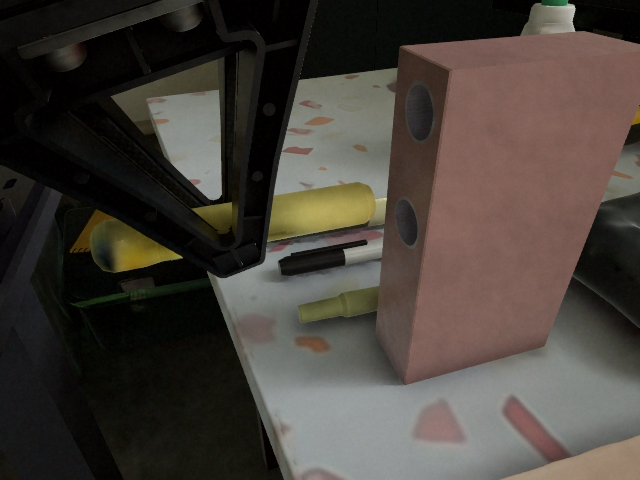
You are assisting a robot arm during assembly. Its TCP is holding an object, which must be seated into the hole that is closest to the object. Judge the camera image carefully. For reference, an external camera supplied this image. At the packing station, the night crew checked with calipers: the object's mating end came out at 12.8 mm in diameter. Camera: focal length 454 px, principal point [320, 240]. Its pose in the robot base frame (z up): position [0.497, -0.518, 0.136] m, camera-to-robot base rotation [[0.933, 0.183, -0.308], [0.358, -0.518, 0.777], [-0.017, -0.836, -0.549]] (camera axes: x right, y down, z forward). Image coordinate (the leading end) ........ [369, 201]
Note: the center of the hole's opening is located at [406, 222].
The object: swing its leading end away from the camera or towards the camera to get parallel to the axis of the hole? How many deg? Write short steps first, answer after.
If it were straight, the object would be seen about 69° from end-on
It's seen about 68° from end-on
Its back end leans 69 - 68 = 1° towards the camera, so its leading end points away from the camera
=> 1 degree towards
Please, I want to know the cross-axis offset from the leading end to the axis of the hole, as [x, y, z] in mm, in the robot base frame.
[3.9, -5.0, -5.9]
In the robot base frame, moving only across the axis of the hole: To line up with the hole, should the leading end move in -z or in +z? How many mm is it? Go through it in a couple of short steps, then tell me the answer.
Move down in the image ≈ 8.4 mm, along [0.33, -0.42, -0.84]
Move away from the camera ≈ -2.2 mm, along [-0.52, 0.66, -0.54]
z: 8.4 × -0.84 + -2.2 × -0.54 = -5.9 mm
=> 5.9 mm -z
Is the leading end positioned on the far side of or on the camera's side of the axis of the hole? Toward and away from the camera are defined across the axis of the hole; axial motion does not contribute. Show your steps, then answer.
Leading end at [369, 201], hole at [406, 222]
Gap along the axis ≈ 9.8 mm
Pushed straight in, it lands at [398, 196]
Its miss has a component of 3.0 px away from the camera
Scale that way ≈ 1.38 px/mm
Offset = 3.0 / 1.38 = 2.2 mm
=> Far side
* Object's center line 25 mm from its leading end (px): [290, 215]
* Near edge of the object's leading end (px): [376, 199]
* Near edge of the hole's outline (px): [416, 221]
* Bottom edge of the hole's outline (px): [410, 245]
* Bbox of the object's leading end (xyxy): [362, 182, 377, 219]
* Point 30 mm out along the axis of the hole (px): [312, 240]
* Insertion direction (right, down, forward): [0.95, -0.18, 0.24]
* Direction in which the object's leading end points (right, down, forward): [0.95, -0.18, 0.26]
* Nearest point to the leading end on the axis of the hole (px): [376, 228]
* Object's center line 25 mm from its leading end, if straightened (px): [290, 214]
